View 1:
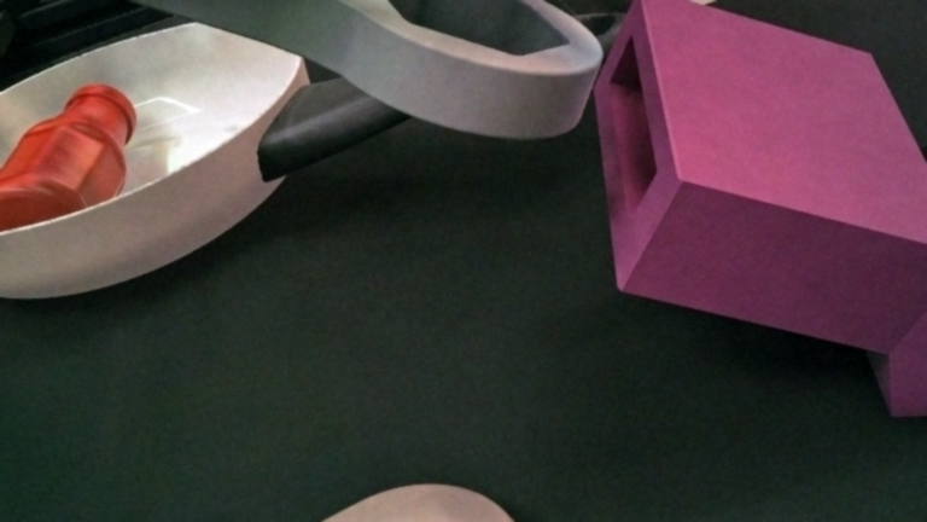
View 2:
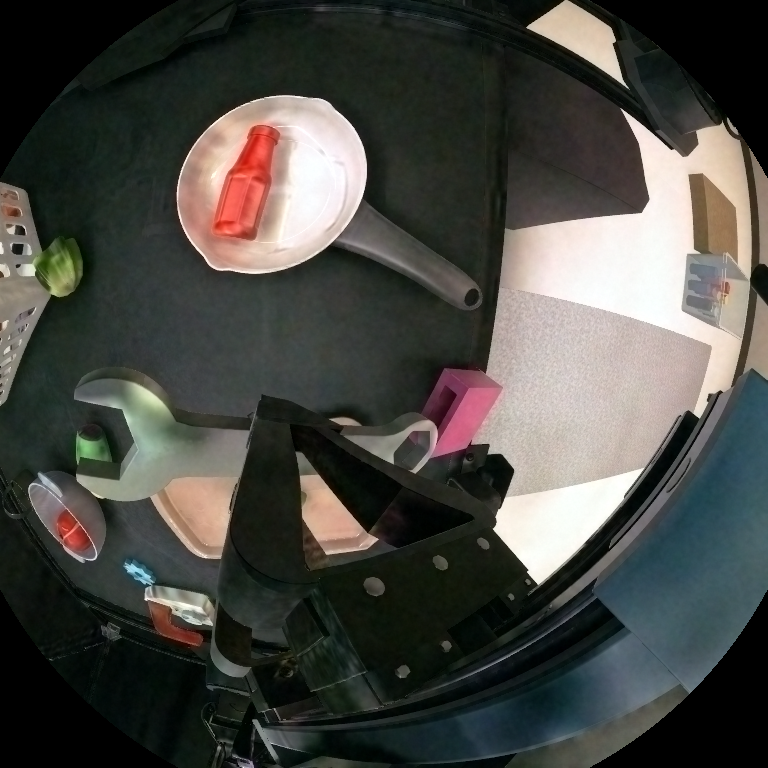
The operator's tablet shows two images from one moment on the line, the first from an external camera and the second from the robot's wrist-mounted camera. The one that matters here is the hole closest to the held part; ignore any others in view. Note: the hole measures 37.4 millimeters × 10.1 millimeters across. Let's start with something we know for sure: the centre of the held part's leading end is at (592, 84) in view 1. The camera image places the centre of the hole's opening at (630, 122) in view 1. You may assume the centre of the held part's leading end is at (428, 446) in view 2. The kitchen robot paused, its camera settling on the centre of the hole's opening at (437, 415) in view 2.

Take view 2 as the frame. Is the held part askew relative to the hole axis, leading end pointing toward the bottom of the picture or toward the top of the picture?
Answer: Down
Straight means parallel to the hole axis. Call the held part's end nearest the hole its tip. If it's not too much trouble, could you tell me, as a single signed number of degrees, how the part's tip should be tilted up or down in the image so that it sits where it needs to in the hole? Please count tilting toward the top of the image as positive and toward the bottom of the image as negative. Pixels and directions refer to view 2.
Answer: +6.4°
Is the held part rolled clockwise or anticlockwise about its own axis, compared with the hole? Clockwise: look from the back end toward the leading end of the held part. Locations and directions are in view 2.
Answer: Anticlockwise
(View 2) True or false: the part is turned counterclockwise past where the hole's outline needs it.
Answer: True
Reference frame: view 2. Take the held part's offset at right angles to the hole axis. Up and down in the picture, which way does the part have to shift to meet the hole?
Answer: Up
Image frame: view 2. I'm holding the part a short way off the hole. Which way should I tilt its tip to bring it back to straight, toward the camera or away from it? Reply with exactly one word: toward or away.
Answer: toward
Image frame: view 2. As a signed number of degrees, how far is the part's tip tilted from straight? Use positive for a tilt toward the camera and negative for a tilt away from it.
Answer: -4.2°
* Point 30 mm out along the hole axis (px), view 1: (443, 72)
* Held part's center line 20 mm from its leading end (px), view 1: (452, 40)
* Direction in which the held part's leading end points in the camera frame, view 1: [0.96, 0.29, 0.05]
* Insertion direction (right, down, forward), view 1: [0.96, 0.23, 0.17]
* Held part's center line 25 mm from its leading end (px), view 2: (398, 447)
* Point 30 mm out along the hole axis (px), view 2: (401, 419)
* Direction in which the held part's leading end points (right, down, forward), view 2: [0.71, 0.13, 0.69]
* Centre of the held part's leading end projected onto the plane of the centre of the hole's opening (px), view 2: (440, 443)
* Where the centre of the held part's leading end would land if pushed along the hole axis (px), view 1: (671, 105)
